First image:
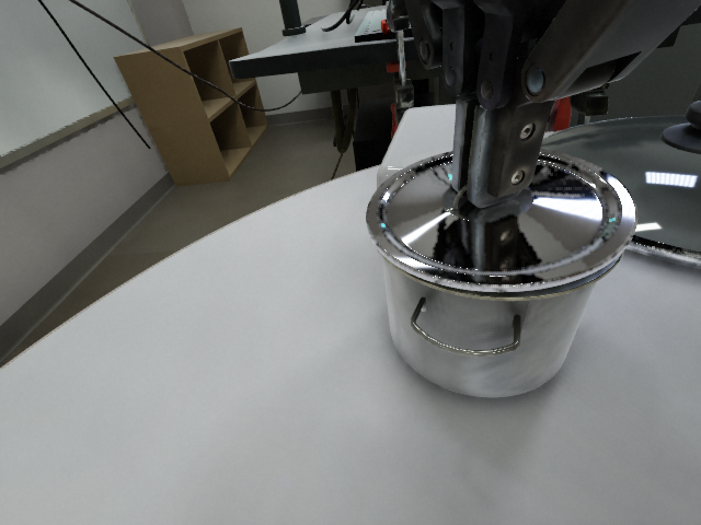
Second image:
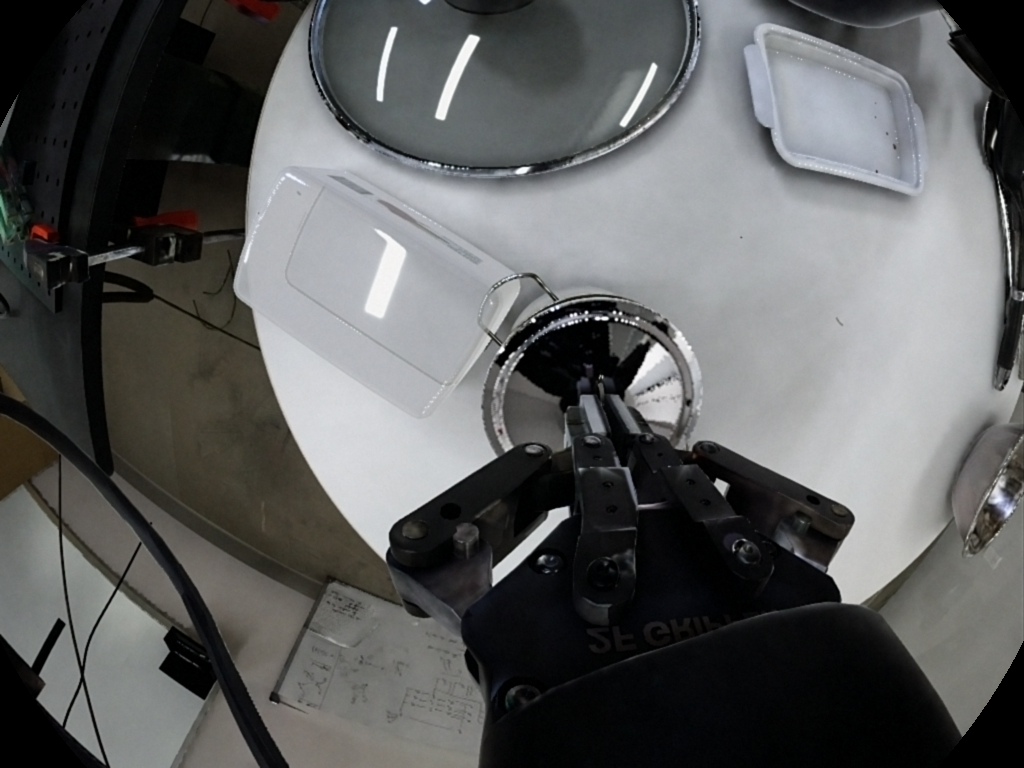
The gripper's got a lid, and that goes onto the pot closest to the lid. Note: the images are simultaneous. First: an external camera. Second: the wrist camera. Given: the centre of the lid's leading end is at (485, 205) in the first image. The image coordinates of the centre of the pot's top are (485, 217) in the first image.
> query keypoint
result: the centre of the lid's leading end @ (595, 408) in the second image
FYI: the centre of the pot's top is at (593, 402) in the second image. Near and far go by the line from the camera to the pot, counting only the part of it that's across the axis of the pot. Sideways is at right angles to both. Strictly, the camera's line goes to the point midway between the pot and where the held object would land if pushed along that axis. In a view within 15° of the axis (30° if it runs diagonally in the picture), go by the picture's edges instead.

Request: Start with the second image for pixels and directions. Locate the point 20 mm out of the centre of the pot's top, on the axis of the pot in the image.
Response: (600, 421)
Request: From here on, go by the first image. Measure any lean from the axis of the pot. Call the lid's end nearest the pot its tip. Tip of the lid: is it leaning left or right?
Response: Right.
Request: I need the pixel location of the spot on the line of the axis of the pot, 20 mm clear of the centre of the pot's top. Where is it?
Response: (490, 173)
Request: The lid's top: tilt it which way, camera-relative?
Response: Away from the camera.
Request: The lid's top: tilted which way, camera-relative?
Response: Toward the camera.
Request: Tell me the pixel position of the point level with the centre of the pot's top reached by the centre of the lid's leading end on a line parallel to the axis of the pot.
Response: (483, 217)
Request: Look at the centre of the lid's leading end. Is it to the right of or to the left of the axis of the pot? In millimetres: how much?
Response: 0.6 mm left
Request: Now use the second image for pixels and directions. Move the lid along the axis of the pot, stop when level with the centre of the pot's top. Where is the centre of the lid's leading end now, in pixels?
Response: (593, 403)
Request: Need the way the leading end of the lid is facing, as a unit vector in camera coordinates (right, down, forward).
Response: [0.04, -0.42, 0.91]
